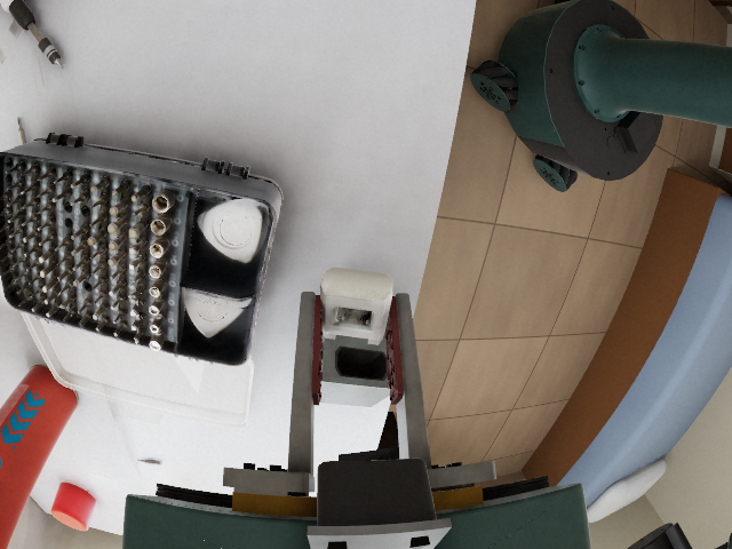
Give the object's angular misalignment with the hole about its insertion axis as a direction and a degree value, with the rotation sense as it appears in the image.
clockwise 8 deg
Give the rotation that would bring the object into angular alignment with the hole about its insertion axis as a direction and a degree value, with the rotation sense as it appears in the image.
anticlockwise 8 deg
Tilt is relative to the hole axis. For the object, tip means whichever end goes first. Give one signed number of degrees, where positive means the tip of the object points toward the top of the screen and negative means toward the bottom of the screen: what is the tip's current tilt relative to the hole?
-8
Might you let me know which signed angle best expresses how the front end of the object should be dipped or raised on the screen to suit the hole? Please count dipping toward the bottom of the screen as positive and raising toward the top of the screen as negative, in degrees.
-8°
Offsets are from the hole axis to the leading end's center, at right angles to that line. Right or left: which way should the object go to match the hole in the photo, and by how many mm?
Right, 18.0 mm
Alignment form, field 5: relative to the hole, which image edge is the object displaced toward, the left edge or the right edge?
Left edge
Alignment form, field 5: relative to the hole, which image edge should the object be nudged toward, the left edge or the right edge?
Right edge
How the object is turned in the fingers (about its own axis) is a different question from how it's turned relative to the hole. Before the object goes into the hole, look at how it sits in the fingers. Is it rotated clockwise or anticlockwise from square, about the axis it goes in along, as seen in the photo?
It's rotated clockwise from square.
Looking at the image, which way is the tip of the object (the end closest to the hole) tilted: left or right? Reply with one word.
right
